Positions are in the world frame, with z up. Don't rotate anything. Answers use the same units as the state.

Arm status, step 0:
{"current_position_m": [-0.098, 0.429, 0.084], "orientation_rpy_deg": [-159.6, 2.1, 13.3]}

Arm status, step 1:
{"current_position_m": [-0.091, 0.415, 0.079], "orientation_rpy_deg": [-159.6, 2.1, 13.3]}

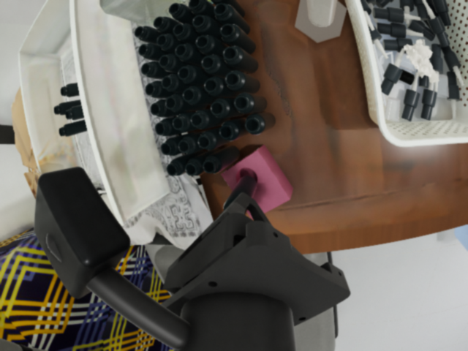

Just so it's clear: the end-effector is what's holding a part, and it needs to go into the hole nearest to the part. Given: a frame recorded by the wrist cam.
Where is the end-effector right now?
[-0.091, 0.415, 0.079]

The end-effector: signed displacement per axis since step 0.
[0.007, -0.014, -0.005]

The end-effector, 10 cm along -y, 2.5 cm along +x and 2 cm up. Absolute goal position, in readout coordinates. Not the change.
[-0.066, 0.315, 0.099]
